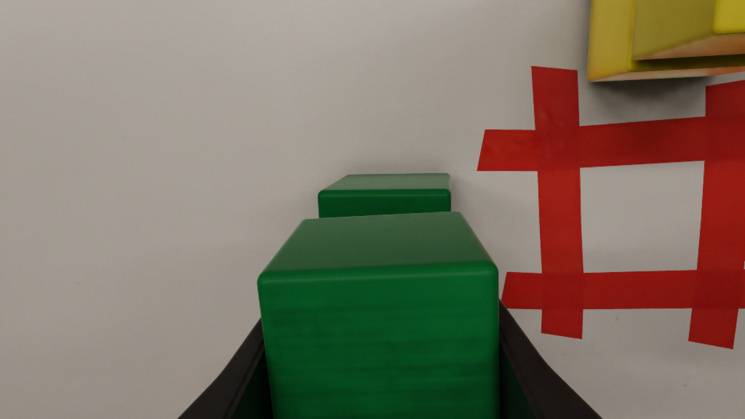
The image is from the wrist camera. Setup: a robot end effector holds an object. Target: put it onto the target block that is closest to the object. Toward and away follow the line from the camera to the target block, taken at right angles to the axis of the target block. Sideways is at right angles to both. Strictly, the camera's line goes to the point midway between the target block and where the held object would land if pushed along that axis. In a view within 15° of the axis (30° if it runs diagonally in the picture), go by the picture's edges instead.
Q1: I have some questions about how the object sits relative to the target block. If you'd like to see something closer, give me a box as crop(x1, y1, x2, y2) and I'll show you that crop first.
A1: crop(210, 79, 550, 419)
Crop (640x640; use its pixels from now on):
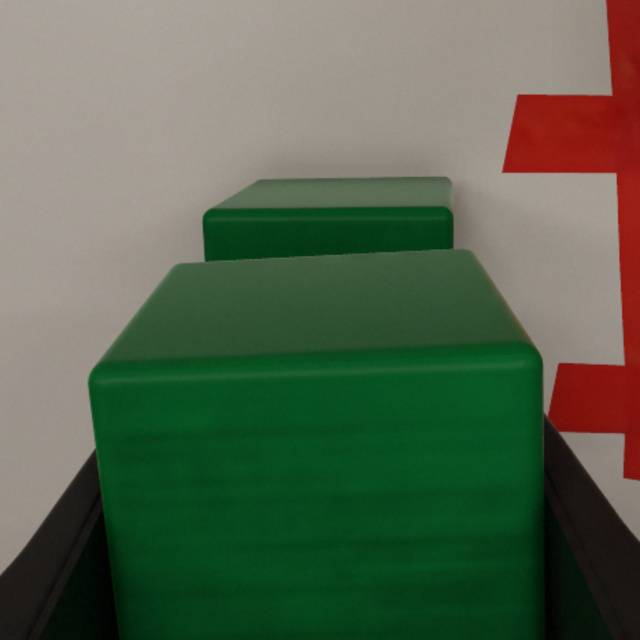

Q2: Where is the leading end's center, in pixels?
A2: (329, 396)

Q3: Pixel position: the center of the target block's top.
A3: (326, 333)

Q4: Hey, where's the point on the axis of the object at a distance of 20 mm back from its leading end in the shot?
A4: (328, 448)

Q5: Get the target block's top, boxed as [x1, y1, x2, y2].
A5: [199, 210, 451, 453]

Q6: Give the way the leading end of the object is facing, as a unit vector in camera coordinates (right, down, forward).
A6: [0.04, -0.21, 0.98]

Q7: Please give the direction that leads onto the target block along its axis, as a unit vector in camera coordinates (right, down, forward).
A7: [0.17, -0.21, 0.96]

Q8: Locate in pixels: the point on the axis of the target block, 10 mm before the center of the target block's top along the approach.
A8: (318, 350)

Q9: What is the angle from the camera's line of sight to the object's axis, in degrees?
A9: 22

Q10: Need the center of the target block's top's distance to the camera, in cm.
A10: 17.1 cm

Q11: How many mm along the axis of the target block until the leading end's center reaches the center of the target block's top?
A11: 26 mm

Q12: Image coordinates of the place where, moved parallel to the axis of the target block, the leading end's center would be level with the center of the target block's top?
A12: (349, 346)

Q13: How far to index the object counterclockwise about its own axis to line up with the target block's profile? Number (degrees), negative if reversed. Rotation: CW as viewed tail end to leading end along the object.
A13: -1

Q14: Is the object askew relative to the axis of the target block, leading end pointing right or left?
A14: left

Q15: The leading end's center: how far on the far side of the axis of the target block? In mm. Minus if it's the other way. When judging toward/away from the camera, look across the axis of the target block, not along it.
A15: 0

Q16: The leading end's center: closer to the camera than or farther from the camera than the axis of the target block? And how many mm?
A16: 0 mm

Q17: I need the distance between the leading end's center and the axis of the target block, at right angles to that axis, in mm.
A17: 5
